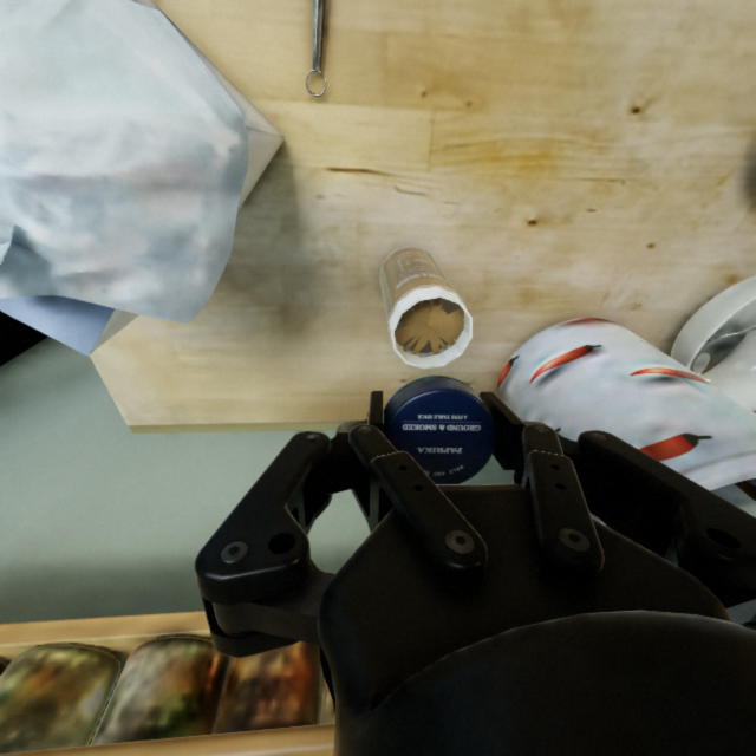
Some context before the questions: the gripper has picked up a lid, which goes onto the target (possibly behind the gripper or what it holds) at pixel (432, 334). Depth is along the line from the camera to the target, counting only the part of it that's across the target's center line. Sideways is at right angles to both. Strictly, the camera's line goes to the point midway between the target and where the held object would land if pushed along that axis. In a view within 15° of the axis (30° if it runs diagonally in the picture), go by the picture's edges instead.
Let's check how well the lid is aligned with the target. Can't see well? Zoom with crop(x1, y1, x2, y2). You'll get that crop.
crop(270, 230, 550, 510)
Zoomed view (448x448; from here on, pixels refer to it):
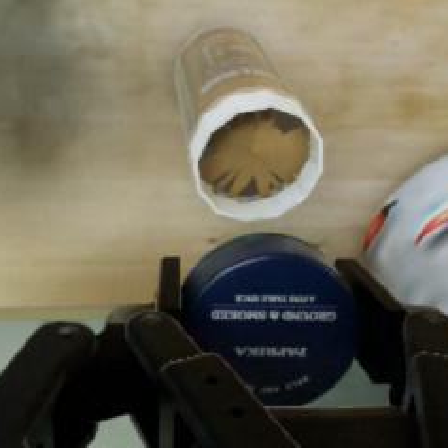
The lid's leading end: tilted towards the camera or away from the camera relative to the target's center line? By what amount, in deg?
16° away
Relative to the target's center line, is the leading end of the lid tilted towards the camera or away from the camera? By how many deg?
16° away
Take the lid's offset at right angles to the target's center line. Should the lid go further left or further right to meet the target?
right
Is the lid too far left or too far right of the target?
left
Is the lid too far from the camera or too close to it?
Too far from the camera, by 22.8 mm.
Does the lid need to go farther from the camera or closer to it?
Closer to the camera, by 22.8 mm.
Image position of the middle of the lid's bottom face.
x=261, y=312
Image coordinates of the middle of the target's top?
x=259, y=166
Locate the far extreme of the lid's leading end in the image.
x=288, y=378
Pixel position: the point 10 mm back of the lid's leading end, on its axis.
x=267, y=328
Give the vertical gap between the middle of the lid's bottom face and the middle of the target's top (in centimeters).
4.38
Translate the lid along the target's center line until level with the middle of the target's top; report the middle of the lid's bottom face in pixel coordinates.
x=237, y=231
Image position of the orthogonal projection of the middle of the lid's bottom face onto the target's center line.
x=291, y=240
